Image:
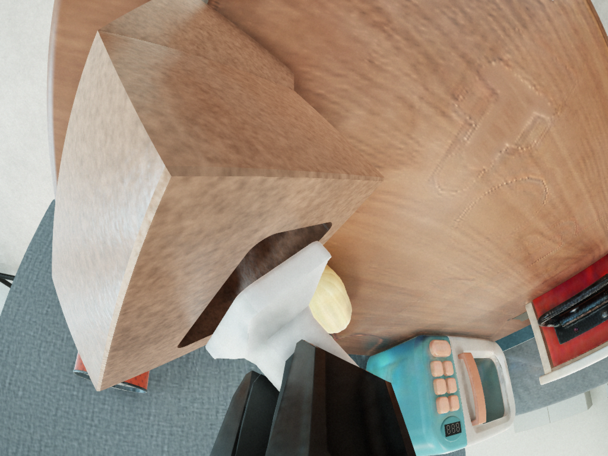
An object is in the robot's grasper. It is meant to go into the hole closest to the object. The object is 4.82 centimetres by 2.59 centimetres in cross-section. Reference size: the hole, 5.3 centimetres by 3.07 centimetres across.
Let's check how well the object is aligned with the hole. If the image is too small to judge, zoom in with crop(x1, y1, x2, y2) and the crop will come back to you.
crop(140, 190, 400, 450)
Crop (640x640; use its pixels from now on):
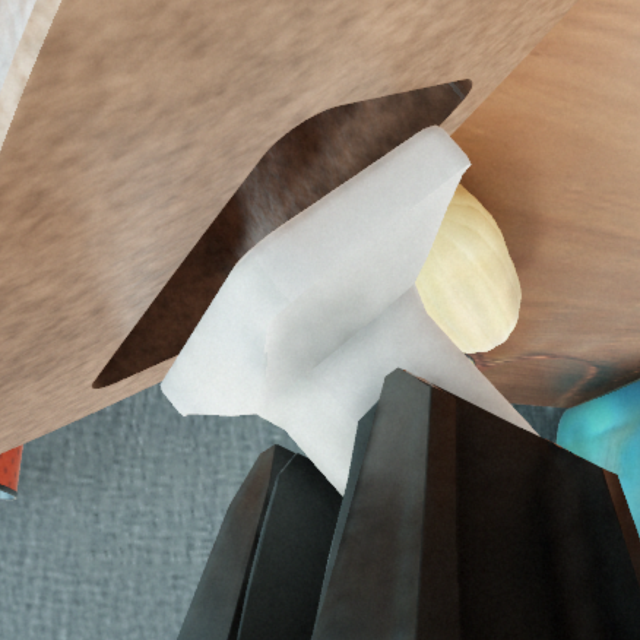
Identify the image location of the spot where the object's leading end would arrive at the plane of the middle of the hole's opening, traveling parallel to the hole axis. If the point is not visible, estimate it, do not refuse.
(261, 256)
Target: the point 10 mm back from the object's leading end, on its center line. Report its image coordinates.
(335, 347)
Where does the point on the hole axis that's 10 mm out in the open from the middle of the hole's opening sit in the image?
(320, 326)
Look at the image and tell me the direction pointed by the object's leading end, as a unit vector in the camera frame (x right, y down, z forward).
[-0.65, -0.74, 0.19]
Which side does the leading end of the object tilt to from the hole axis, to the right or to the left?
Left
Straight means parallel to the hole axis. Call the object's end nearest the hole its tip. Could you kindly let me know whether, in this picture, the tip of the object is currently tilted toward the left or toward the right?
The tip is tilted toward the left.
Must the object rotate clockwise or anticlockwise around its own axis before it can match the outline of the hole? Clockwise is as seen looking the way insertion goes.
Clockwise
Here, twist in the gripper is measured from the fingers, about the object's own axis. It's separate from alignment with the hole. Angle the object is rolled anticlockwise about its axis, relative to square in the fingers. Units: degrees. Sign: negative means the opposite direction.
16
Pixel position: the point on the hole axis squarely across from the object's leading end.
(281, 271)
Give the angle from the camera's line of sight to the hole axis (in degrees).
76°
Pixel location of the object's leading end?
(275, 275)
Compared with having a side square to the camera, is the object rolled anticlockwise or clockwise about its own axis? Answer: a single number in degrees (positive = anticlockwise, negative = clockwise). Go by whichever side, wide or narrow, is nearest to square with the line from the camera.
-26
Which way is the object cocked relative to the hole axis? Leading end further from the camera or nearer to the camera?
Nearer
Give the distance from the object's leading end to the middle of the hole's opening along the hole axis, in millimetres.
2.7 mm
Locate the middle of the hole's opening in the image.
(267, 252)
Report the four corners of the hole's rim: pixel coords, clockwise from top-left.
(294, 115), (488, 74), (254, 319), (82, 397)
